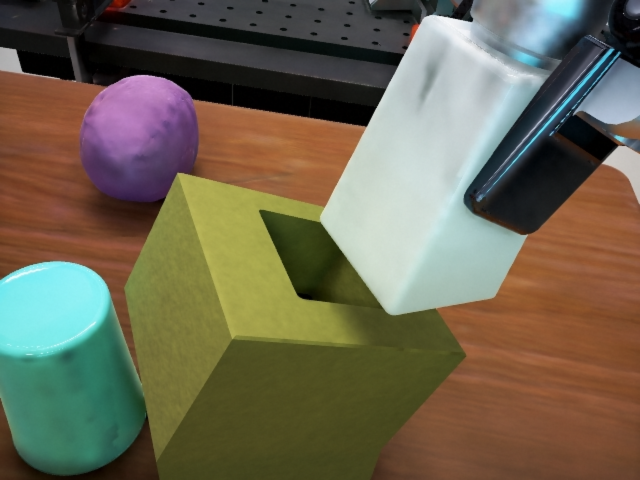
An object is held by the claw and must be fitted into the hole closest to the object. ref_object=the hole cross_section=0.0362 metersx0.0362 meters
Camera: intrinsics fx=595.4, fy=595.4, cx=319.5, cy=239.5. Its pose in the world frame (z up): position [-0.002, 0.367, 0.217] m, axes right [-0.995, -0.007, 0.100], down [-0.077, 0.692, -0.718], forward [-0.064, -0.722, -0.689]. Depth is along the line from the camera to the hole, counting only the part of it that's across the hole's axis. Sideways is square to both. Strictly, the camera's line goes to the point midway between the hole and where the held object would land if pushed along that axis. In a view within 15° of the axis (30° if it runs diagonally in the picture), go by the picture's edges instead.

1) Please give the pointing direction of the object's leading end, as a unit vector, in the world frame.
[0.22, 0.12, -0.97]
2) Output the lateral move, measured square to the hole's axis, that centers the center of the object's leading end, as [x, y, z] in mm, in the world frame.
[10.6, -15.4, 1.5]
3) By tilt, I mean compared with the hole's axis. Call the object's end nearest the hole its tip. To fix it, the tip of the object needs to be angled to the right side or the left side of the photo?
It needs to be angled to the left side.
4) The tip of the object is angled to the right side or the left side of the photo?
It is angled to the right side.
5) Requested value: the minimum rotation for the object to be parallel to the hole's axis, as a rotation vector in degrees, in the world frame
[4, -11, -1]
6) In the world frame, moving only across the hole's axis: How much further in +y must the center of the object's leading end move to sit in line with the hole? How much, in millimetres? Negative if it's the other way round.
-15
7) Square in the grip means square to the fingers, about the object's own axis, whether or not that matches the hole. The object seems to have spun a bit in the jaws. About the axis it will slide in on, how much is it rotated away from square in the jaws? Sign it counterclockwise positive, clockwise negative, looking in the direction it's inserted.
9°
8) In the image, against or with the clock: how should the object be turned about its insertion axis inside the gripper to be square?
with the clock
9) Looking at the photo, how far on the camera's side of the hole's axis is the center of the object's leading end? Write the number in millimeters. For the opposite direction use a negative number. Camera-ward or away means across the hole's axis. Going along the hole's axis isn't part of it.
9
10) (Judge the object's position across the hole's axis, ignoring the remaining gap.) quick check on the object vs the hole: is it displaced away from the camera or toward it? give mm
toward the camera, 9 mm
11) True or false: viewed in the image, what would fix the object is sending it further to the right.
False
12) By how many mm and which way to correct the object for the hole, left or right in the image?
16 mm left
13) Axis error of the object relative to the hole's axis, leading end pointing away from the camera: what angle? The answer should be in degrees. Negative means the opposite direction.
8
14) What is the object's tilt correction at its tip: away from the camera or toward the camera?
The tip needs 8° toward the camera.
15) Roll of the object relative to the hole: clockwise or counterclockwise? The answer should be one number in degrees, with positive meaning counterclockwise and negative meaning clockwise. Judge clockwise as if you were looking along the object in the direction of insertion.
7
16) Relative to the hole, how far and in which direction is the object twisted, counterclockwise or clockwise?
It's twisted 7° counterclockwise.
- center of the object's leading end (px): (405, 259)
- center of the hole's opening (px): (330, 259)
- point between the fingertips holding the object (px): (451, 170)
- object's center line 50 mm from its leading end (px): (499, 80)
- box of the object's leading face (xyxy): [316, 214, 495, 319]
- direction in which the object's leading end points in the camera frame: [-0.31, 0.76, 0.56]
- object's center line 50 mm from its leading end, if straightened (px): (531, 91)
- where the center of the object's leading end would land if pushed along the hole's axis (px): (369, 307)
